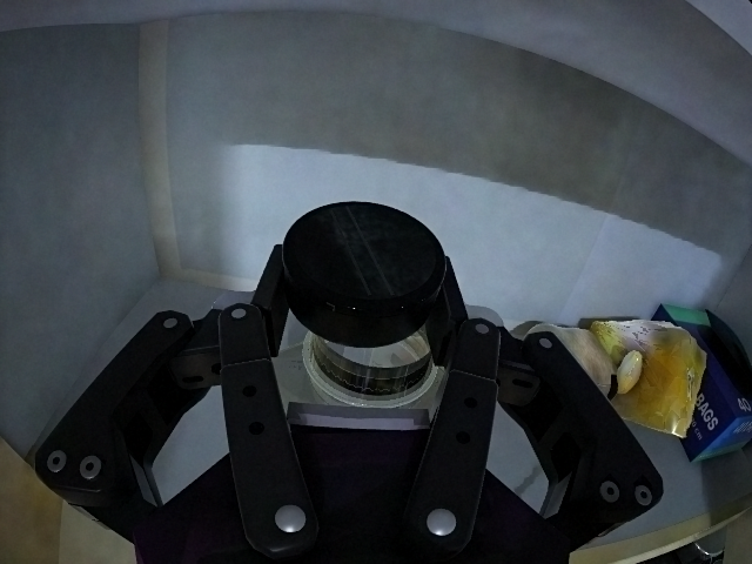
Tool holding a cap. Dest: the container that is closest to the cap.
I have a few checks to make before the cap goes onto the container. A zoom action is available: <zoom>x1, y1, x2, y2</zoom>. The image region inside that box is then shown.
<zoom>230, 100, 560, 430</zoom>
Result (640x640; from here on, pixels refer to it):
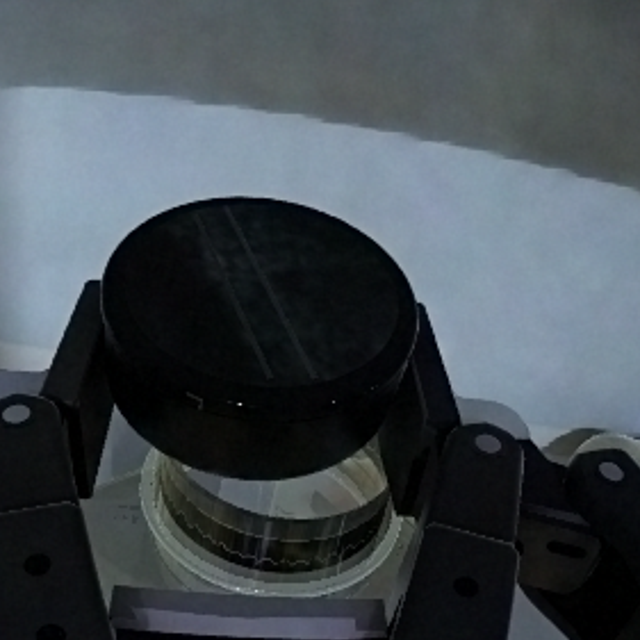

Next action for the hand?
Tilt the cap's top 11 degrees away from the viewer, pivoting on its bottom. Shift the cap 8.6 mm to the right and 3.5 mm toward the viewer. Then push it straight on.
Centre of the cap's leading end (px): x=251, y=360
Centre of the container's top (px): x=284, y=431
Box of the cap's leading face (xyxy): [106, 268, 391, 483]
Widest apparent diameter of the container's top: 250 px
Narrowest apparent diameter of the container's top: 163 px
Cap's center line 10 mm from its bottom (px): x=257, y=322
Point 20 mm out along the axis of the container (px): x=301, y=346
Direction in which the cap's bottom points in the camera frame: [-0.14, 0.69, 0.71]
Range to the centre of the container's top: 13.4 cm

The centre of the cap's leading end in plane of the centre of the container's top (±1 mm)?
No
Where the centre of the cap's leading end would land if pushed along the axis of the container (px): x=243, y=412
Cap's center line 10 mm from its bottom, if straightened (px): x=257, y=315
